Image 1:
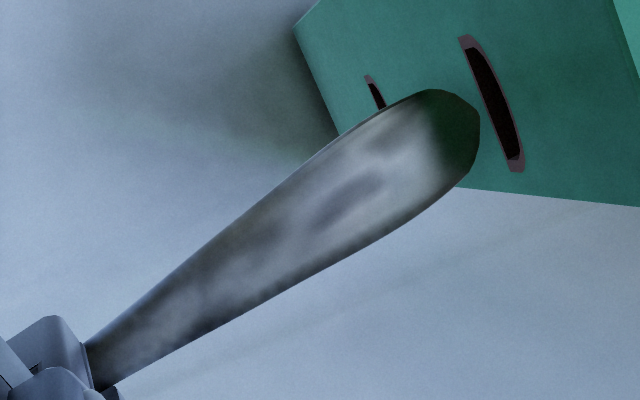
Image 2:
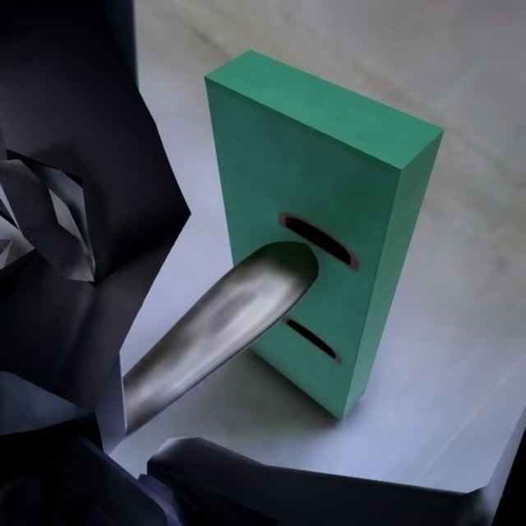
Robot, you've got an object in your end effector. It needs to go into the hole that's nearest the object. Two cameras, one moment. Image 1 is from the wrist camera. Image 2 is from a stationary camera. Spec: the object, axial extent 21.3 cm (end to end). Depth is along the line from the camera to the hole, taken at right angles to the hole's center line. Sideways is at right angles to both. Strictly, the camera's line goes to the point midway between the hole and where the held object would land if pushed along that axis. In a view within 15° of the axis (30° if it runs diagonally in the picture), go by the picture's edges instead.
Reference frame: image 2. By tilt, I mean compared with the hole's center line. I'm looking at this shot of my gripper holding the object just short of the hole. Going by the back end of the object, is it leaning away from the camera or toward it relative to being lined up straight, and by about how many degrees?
Toward the camera, 9°
